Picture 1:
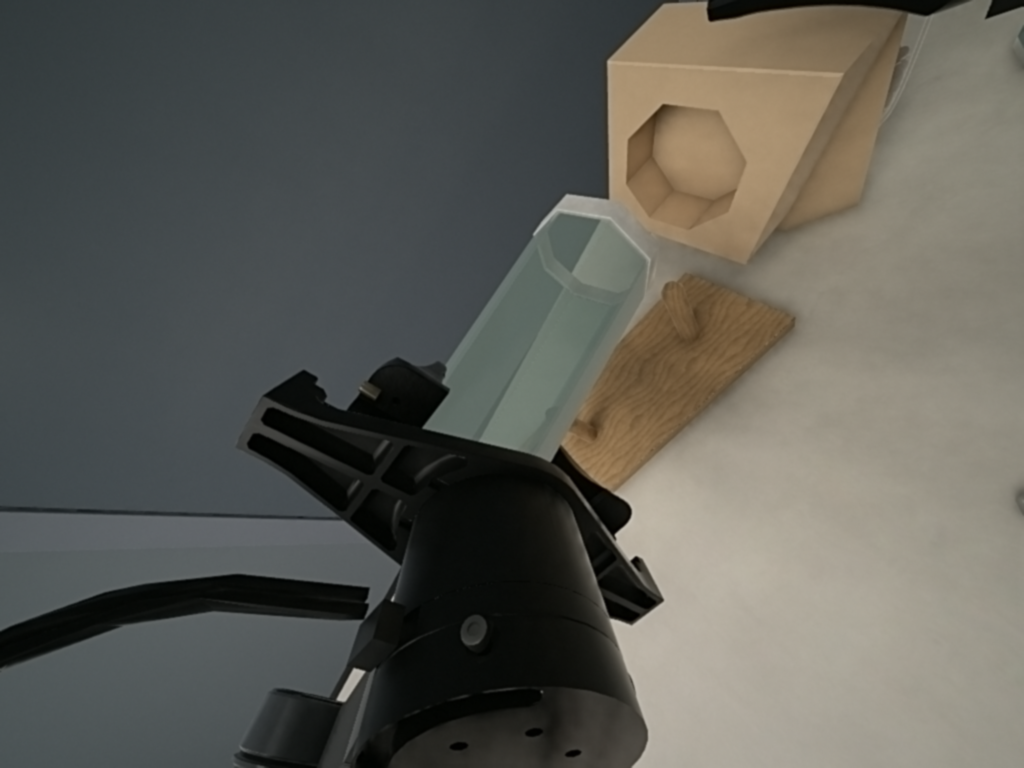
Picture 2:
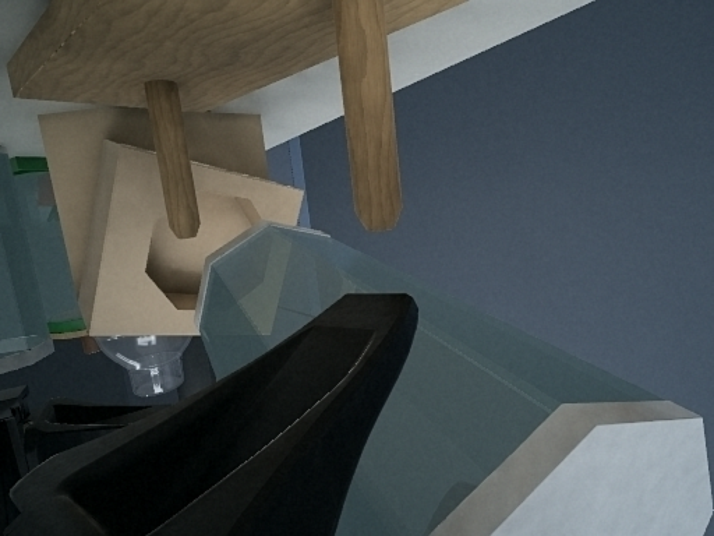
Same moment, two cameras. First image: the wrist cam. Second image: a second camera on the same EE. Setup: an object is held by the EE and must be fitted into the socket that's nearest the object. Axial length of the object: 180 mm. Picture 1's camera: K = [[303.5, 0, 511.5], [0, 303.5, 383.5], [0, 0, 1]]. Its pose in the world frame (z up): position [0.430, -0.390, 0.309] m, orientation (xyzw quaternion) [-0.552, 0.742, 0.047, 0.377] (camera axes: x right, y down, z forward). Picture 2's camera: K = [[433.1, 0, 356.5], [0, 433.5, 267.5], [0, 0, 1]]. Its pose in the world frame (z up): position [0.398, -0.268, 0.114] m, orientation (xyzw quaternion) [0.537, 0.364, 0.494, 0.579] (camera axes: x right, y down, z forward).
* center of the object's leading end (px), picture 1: (597, 251)
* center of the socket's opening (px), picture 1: (676, 175)
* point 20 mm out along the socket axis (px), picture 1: (659, 194)
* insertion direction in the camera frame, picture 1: [0.66, -0.74, 0.10]
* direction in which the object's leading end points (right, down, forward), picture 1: [0.52, -0.83, 0.18]
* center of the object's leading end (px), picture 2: (276, 297)
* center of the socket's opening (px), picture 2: (214, 253)
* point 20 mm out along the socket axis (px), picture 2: (225, 261)
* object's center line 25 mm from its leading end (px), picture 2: (291, 313)
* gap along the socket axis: 81 mm
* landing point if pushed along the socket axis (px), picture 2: (221, 257)
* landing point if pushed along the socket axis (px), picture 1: (670, 170)

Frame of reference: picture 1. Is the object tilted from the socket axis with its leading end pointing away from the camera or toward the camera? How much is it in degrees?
5 degrees away

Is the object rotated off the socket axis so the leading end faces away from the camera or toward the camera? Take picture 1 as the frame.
away

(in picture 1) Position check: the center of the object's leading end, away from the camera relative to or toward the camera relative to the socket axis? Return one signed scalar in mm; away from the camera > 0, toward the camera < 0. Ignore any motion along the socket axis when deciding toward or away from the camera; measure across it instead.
1
